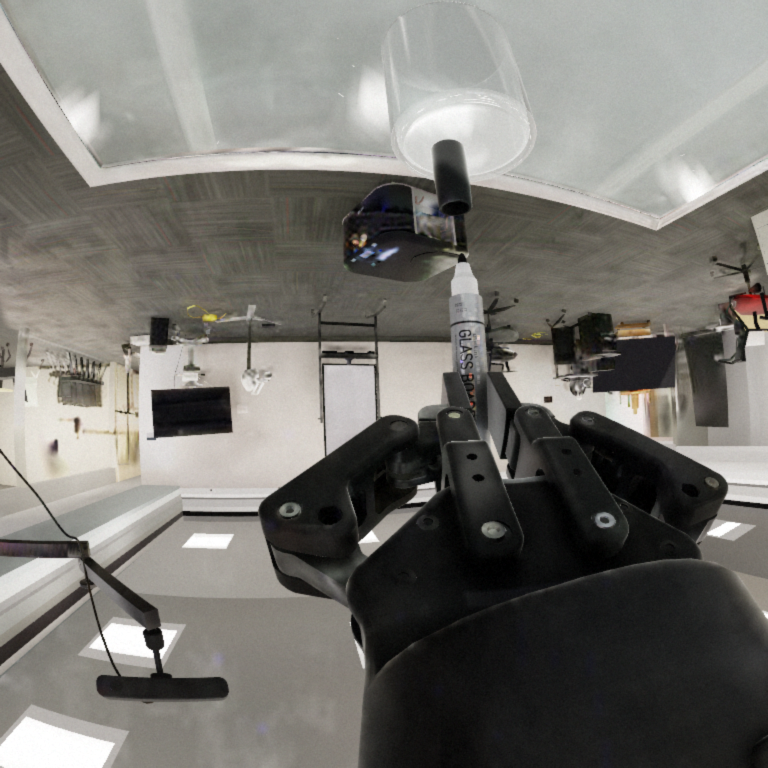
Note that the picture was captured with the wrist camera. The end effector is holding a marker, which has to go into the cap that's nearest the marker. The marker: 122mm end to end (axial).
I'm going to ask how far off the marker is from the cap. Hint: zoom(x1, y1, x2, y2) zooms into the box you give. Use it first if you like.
zoom(360, 180, 510, 330)
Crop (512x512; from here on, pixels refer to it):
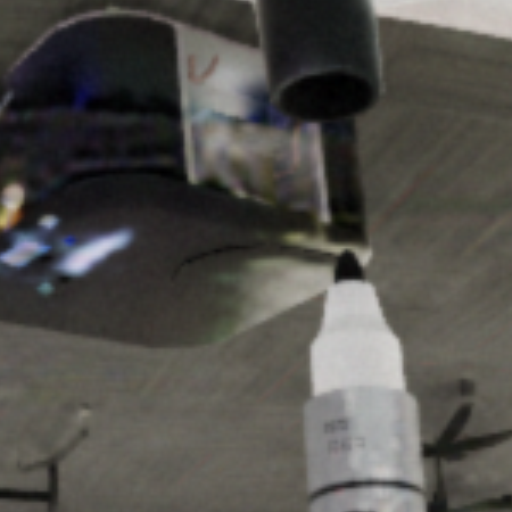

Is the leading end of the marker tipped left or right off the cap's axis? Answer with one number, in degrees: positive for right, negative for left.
1

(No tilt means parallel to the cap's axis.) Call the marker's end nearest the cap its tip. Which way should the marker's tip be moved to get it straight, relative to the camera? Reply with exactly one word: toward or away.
toward

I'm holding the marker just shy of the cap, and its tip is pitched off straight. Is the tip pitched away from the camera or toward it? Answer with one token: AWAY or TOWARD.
AWAY

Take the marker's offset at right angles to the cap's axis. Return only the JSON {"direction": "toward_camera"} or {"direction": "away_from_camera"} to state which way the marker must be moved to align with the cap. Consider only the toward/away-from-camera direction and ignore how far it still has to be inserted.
{"direction": "toward_camera"}
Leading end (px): x=346, y=250
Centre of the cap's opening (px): x=326, y=96
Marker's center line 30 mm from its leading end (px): x=363, y=447
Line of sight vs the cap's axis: 60°
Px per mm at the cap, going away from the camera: 3.5
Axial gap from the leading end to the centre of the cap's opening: 20 mm
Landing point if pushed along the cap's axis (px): x=332, y=129
